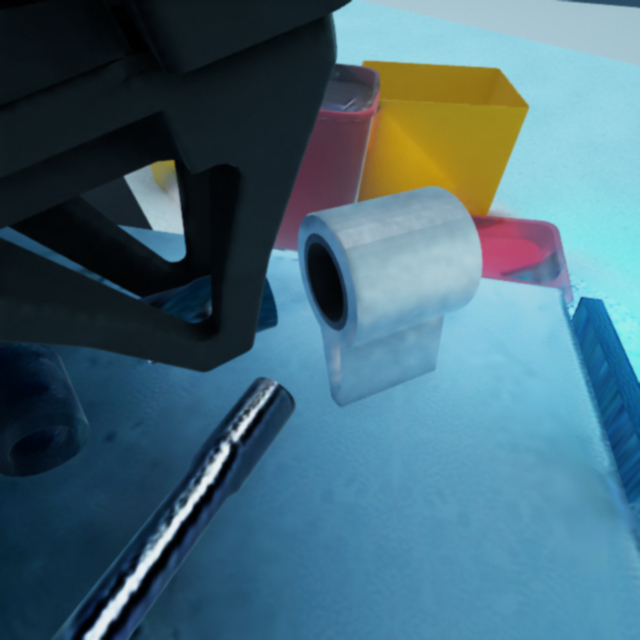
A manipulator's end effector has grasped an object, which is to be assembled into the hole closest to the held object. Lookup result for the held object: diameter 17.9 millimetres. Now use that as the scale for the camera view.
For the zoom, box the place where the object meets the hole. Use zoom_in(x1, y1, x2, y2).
zoom_in(100, 170, 360, 430)
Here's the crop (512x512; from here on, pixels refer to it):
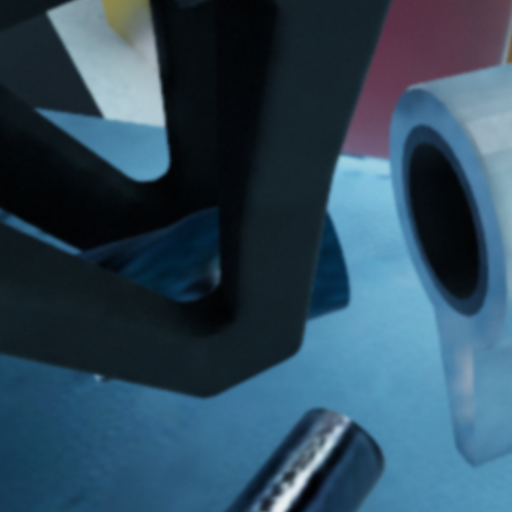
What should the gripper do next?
It's lined up and straight, so guide it straight in.
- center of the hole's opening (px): (441, 222)
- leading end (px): (326, 245)
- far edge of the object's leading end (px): (313, 248)
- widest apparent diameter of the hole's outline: 163 px
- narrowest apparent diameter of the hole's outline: 57 px
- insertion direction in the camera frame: [0.90, -0.29, 0.32]
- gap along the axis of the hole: 17.7 mm
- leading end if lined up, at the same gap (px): (326, 255)
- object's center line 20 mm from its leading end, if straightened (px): (178, 286)
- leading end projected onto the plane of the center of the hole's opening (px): (443, 211)
